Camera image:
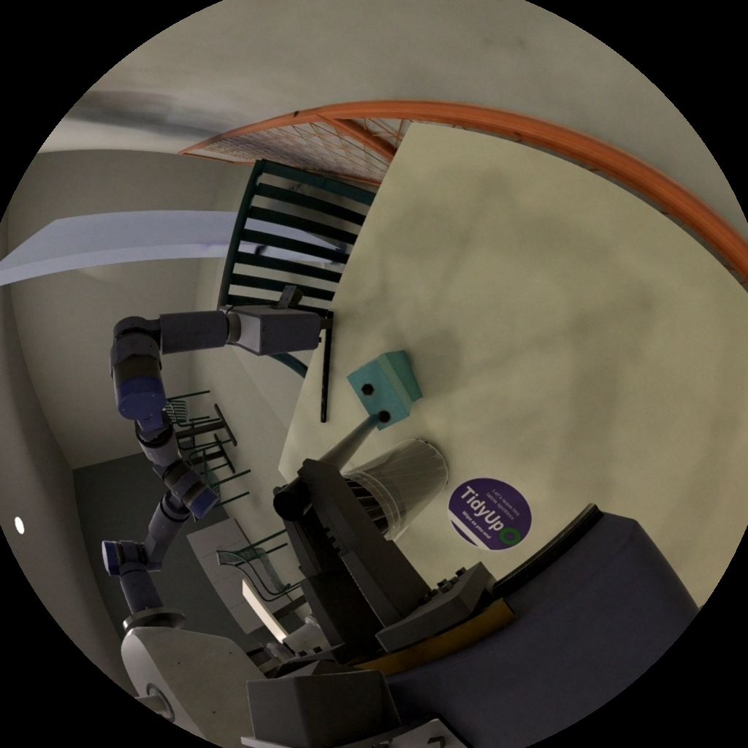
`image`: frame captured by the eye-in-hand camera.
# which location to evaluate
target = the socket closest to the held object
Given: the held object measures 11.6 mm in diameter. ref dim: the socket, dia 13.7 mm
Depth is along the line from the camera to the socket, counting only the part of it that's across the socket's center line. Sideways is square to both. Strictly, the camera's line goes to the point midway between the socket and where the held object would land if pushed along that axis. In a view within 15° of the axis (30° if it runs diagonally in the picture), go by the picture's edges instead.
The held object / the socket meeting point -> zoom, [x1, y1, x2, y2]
[330, 370, 430, 470]
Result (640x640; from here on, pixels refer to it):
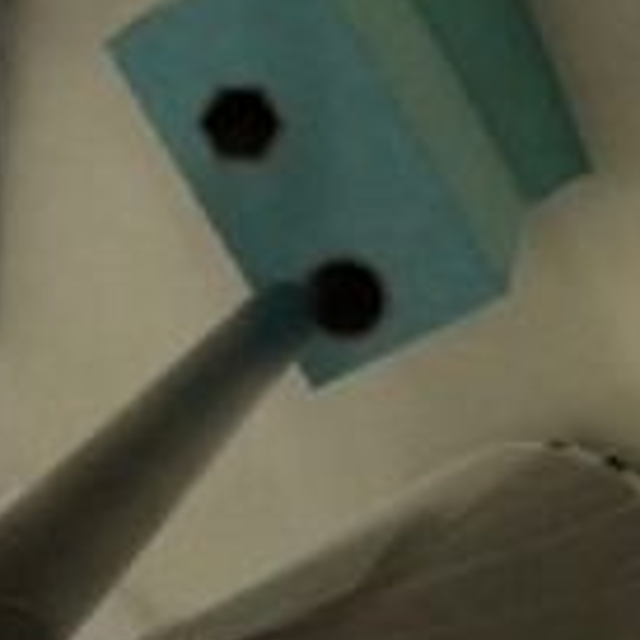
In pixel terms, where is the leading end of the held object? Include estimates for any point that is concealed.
(282,316)
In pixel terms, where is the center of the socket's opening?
(344,298)
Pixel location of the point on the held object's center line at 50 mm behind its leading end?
(227,375)
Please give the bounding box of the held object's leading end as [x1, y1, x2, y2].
[247, 281, 318, 352]
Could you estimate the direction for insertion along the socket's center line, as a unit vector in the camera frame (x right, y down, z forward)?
[0.19, -0.21, 0.96]
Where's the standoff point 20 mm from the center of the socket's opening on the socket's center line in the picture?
(324,343)
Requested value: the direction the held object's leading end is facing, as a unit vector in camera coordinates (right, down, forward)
[0.15, 0.01, 0.99]
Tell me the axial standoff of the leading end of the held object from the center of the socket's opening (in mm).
19 mm
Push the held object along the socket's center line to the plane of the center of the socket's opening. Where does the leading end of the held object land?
(304,274)
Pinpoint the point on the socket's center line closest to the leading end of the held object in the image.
(325,342)
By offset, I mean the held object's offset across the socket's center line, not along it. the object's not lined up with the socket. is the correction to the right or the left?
to the right
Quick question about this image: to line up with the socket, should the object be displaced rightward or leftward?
It should be displaced rightward.
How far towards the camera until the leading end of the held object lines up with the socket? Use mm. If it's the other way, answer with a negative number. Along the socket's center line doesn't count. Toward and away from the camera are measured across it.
-1
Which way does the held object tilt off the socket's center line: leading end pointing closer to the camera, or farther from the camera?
farther
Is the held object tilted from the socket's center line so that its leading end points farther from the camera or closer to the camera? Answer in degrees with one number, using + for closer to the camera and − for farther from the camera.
-13
